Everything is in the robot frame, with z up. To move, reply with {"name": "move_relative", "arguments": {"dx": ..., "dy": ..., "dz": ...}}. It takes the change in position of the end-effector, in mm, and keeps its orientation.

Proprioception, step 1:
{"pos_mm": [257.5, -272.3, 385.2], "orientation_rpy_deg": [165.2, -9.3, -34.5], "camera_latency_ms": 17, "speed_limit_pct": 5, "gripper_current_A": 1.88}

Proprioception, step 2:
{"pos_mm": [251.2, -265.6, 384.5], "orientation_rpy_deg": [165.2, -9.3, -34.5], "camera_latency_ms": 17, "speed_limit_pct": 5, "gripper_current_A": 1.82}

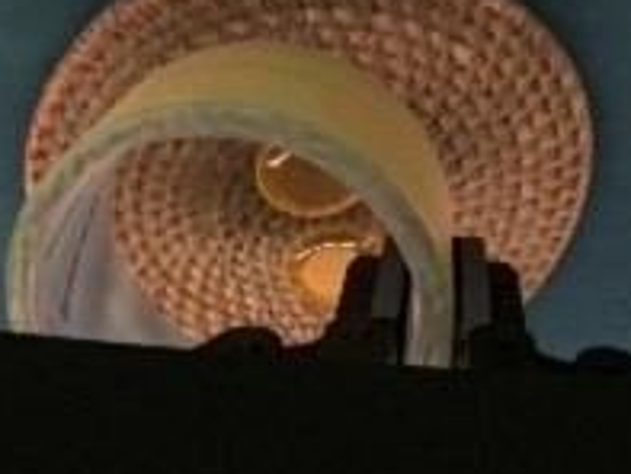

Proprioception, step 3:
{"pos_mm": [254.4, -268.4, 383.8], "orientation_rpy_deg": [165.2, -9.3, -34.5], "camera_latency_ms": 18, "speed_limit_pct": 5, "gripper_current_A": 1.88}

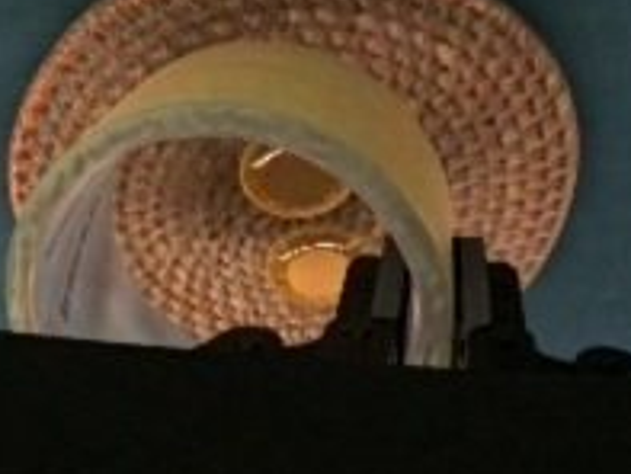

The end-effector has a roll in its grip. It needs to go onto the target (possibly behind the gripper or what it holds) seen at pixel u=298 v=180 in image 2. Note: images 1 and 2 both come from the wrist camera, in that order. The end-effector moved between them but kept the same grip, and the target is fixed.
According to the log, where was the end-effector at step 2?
[251.2, -265.6, 384.5]
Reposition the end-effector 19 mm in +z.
{"name": "move_relative", "arguments": {"dx": 0.0, "dy": 0.0, "dz": 19.0}}
